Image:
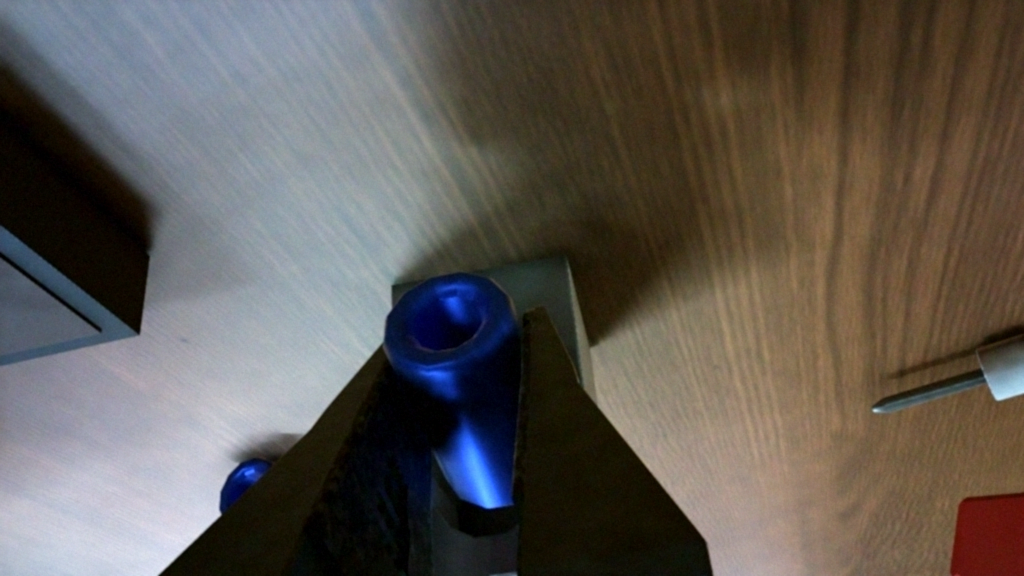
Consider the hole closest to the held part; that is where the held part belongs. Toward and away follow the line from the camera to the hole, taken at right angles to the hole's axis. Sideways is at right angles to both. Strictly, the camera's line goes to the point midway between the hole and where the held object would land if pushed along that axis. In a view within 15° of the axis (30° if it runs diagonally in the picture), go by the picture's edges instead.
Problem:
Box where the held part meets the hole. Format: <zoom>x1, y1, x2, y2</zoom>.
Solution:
<zoom>330, 230, 670, 570</zoom>
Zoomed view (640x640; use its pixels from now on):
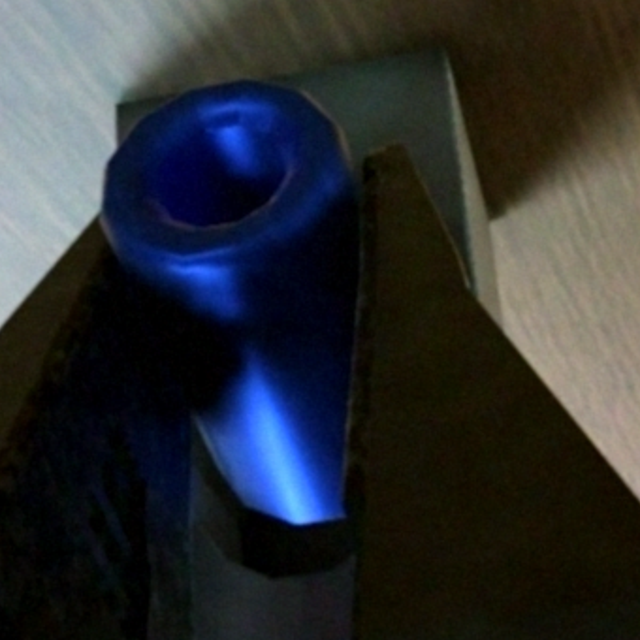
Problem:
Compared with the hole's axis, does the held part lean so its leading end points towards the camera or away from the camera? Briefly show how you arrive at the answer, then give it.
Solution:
Leading end at (325, 435)
30 mm back along its center line: (251, 249)
If it were straight, that would be at (261, 315)
The difference has a component of 67.1 px away from the camera
At about 9.72 px/mm, that's 67.1 / 9.72 = 6.9 mm
Its back end leans asin(6.9 / 30) = 13° that way, so its leading end points towards the camera
=> Towards
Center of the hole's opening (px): (294, 468)
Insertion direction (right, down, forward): [0.18, 0.50, 0.84]
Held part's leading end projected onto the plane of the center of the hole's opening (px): (331, 447)
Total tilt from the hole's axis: 14 deg
